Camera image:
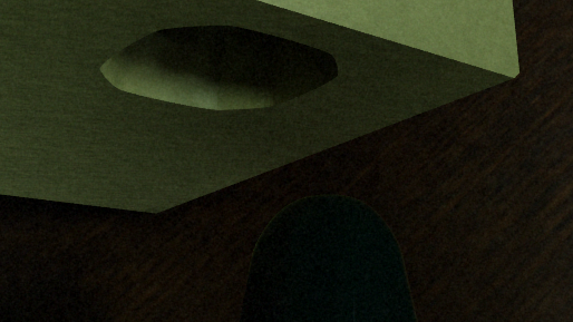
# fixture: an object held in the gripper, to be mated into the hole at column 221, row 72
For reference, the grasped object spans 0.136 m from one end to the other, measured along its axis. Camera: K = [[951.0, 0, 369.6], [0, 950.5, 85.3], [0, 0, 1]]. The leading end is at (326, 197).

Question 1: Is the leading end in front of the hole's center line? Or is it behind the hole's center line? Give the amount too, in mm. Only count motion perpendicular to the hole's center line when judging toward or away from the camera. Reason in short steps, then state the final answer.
Leading end at (326, 197), hole at (221, 72)
Gap along the axis ≈ 9.9 mm
Pushed straight in, it lands at (324, 108)
Its miss has a component of 36.5 px away from the viewer
Scale that way ≈ 3.29 px/mm
Offset = 36.5 / 3.29 = 11.1 mm
Answer: Behind, 11.1 mm
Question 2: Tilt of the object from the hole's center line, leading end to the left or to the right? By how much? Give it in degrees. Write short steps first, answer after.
Leading end at (326, 197)
10 mm back along its center line: (328, 294)
If it were straight, that would be at (329, 294)
The difference has a component of 0.7 px to the left
At about 9.86 px/mm, that's 0.7 / 9.86 = 0.1 mm
Its rear end leans asin(0.1 / 10) = 1° that way, so its leading end points to the right
Answer: Right, 1 degree
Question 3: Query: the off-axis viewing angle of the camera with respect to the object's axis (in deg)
77 degrees
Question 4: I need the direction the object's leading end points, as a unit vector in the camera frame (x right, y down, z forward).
[-0.03, -0.94, 0.33]
